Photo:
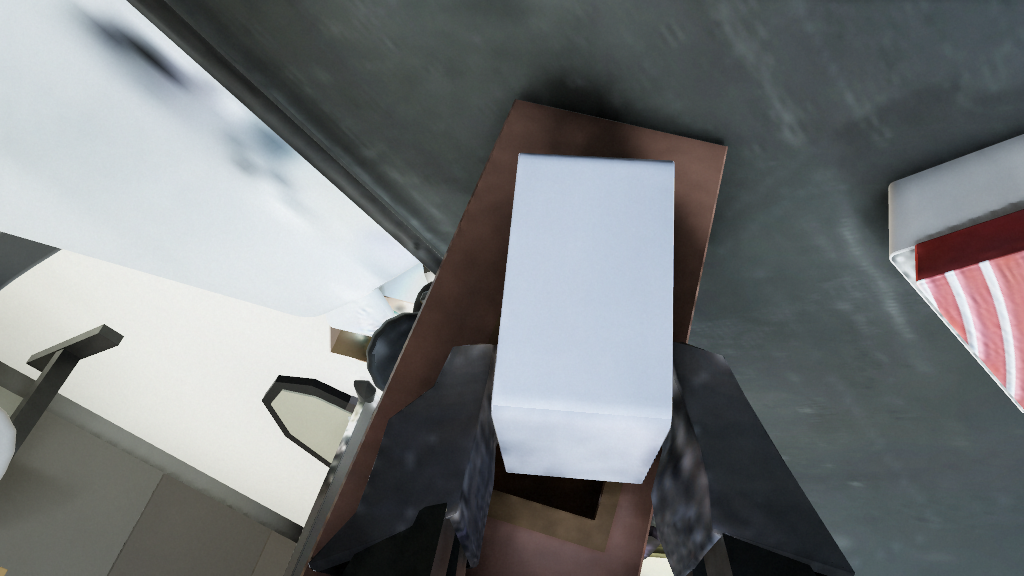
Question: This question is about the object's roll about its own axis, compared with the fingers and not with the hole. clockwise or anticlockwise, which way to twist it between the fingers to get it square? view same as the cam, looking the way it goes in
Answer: anticlockwise
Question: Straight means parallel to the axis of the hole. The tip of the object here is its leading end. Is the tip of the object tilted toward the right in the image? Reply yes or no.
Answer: yes
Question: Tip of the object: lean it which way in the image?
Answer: Left
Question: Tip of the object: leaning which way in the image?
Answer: Right
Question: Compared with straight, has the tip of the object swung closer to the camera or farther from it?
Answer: farther
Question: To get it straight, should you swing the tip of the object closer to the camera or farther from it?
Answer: closer
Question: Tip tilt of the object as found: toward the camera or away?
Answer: As found, the tip is tilted 10° away from the camera.
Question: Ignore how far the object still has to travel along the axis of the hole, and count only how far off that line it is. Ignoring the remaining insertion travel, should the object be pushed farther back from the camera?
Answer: No.
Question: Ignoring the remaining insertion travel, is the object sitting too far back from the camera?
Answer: Yes.
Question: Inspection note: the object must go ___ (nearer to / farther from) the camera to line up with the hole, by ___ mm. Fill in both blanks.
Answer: Nearer to, 2.0 mm
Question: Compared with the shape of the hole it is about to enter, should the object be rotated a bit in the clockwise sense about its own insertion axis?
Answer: Yes
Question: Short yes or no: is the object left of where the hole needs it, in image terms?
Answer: No
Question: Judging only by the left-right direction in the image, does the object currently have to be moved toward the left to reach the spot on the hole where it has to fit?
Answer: Yes
